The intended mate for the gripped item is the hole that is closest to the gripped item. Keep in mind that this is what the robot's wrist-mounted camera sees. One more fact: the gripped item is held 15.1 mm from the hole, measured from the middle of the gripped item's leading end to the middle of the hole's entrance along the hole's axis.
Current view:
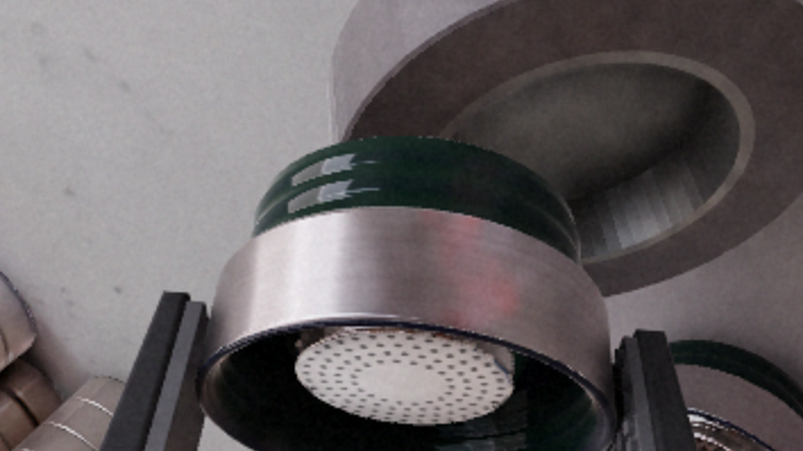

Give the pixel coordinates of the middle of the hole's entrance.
x=582, y=174
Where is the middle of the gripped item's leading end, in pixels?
x=413, y=234
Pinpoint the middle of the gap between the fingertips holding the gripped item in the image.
x=407, y=307
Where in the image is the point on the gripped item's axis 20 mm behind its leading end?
x=406, y=329
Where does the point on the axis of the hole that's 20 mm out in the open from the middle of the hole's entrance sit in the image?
x=607, y=254
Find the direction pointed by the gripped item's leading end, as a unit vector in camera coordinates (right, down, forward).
[0.12, -0.79, 0.61]
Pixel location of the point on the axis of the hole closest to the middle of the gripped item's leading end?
x=601, y=234
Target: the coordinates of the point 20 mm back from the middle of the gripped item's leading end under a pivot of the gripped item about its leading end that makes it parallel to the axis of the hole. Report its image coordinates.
x=425, y=326
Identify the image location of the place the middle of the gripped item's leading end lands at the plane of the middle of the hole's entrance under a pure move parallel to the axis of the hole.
x=405, y=174
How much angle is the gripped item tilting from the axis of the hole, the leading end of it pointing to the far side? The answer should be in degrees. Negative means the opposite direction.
-1
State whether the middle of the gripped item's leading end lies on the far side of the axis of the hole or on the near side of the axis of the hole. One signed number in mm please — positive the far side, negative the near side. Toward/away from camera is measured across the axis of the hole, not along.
-12.0
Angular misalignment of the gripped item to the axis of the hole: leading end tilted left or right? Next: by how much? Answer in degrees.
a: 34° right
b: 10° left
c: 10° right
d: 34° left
c
